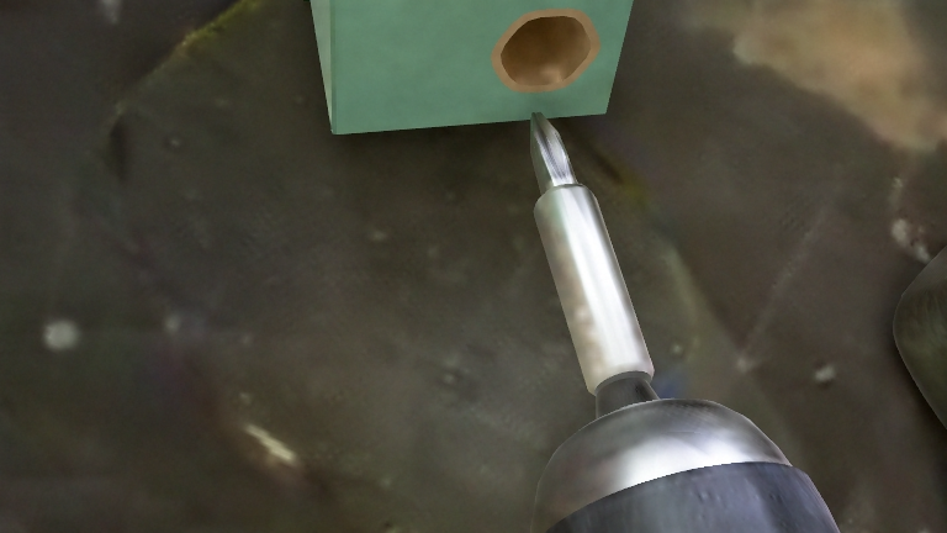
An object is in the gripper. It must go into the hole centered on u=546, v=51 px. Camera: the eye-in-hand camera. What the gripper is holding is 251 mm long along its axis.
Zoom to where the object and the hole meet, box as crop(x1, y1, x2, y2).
crop(360, 0, 670, 310)
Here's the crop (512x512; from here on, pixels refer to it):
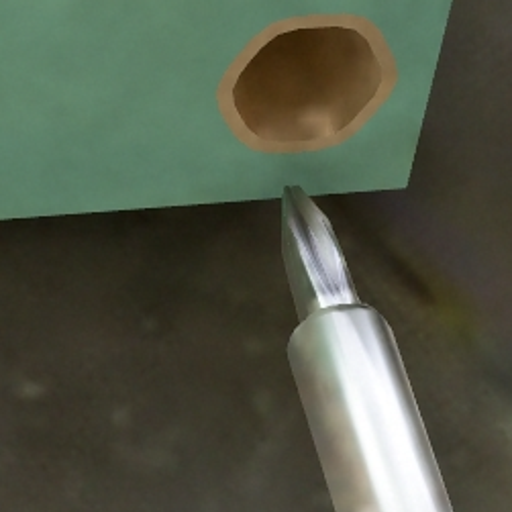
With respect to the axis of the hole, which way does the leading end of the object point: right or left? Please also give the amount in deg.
Left, 1°
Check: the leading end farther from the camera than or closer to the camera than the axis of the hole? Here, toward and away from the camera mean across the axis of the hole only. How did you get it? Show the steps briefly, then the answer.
Leading end at [289, 187], hole at [307, 85]
Gap along the axis ≈ 2.3 mm
Pushed straight in, it lands at [283, 170]
Its miss has a component of 72.3 px farther from the camera
Scale that way ≈ 7.55 px/mm
Offset = 72.3 / 7.55 = 9.6 mm
Final answer: Farther
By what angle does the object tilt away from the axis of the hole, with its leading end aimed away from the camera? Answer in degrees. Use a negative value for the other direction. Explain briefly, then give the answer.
If it were straight, the object would be seen about 47° from end-on
It's seen about 50° from end-on
Its back end leans 50 - 47 = 3° farther from the camera, so its leading end points closer to the camera
Final answer: -3
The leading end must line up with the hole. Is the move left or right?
Right
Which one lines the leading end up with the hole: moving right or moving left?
Right
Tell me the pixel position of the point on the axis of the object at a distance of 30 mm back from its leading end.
[373, 440]
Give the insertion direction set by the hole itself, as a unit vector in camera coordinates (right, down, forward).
[-0.19, -0.78, 0.60]
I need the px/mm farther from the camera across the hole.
7.9
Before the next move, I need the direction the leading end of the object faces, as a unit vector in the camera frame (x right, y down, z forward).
[-0.21, -0.81, 0.55]
